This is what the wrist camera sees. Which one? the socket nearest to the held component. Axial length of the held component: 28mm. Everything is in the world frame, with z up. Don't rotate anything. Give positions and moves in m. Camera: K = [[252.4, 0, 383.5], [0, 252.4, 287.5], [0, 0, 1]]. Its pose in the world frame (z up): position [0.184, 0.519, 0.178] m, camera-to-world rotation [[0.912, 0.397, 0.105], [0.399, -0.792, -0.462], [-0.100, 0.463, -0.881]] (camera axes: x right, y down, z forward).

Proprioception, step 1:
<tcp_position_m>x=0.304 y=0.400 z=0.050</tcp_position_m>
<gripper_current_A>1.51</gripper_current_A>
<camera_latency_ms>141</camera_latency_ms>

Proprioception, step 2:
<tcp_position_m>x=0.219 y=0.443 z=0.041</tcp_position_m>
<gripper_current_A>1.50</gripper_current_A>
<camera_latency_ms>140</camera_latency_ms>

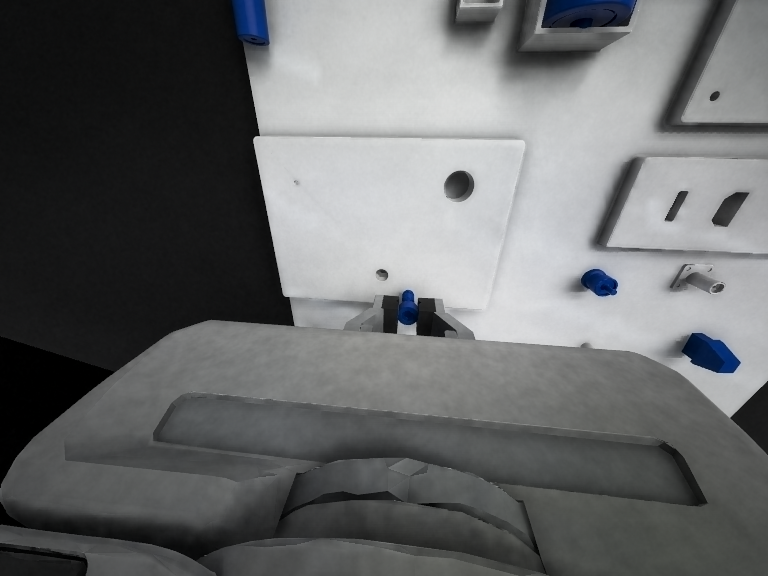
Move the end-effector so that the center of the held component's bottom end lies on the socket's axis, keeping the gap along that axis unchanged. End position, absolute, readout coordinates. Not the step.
x=0.197 y=0.446 z=0.041

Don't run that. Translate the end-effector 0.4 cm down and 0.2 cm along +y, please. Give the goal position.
x=0.219 y=0.445 z=0.037

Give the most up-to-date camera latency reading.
140 ms

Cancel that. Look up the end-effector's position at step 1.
x=0.304 y=0.400 z=0.050

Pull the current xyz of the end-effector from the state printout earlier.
x=0.219 y=0.443 z=0.041
